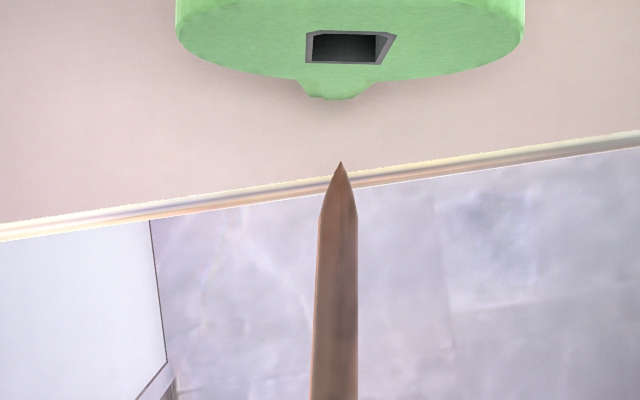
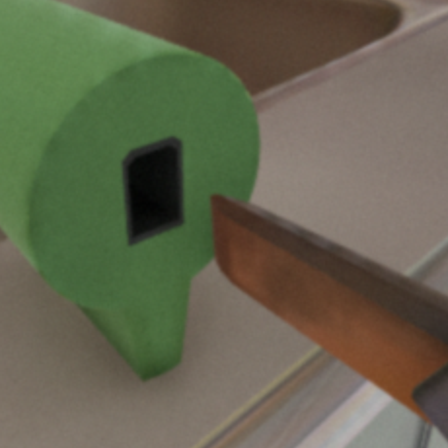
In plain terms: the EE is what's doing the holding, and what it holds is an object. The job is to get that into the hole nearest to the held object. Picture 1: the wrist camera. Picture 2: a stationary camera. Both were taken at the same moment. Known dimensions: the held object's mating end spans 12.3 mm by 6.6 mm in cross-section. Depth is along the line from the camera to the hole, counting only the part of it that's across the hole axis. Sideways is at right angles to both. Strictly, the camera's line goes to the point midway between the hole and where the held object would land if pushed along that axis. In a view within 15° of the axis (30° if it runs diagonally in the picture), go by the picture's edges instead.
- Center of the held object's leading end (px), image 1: (338, 166)
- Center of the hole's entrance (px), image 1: (347, 49)
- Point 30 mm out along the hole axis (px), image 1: (344, 242)
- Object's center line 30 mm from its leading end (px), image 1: (333, 369)
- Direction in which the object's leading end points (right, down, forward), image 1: [0.03, -0.99, 0.10]
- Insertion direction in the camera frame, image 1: [0.02, -1.00, 0.00]
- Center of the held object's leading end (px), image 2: (212, 224)
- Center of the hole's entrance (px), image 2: (154, 190)
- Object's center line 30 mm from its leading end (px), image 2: (365, 314)
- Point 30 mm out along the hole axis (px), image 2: (268, 271)
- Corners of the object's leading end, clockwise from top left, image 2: (205, 192), (213, 189), (218, 255), (210, 258)
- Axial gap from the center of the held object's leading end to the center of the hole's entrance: 18.3 mm
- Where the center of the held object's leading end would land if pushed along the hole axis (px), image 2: (148, 180)
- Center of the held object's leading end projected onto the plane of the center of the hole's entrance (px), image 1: (340, 44)
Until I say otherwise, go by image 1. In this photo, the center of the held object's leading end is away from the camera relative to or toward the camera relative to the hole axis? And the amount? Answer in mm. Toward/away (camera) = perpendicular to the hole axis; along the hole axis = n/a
Toward, 2.7 mm
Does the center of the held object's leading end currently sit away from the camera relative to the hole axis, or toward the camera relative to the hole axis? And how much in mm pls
Toward, 2.7 mm
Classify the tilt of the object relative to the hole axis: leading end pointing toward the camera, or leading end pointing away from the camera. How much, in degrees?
Away, 5.8°
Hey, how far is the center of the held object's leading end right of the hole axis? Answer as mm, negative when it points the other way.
-1.0
